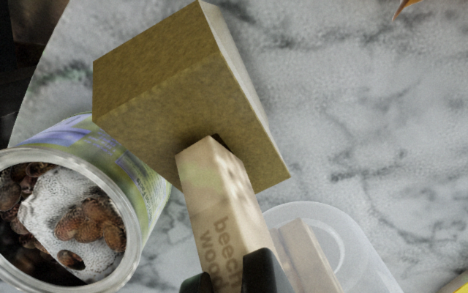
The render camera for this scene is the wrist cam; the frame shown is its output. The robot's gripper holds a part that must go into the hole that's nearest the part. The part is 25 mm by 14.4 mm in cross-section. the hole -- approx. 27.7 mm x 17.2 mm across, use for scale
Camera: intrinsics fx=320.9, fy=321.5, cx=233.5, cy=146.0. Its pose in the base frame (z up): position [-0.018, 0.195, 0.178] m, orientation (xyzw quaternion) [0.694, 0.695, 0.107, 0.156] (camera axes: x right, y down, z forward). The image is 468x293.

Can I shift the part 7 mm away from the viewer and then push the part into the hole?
No. Tilt the part's tail end 6 deg toward the viewer, pivoting on its leading end. Turn it 7 deg clockwise, as seen from its tail end. Then make that move, and guide it straight in.
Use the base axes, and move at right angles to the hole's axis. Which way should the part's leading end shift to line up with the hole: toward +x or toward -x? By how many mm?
+x, 6 mm
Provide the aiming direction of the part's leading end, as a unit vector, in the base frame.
[-0.54, -0.34, -0.77]
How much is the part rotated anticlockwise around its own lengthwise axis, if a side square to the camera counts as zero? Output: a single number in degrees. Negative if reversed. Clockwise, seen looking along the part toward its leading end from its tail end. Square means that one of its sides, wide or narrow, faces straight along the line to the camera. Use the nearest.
23
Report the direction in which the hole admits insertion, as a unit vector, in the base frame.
[-0.46, -0.32, -0.83]
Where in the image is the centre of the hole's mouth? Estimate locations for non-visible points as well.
[212, 162]
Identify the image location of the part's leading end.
[210, 158]
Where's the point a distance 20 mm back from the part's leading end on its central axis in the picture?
[226, 208]
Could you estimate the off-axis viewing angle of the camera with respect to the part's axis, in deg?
58 deg
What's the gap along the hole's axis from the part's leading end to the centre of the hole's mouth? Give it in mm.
3 mm
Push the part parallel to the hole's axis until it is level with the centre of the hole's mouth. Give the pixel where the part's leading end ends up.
[208, 151]
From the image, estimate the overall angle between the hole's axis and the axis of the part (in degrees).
6 deg
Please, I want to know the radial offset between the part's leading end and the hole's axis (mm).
7 mm
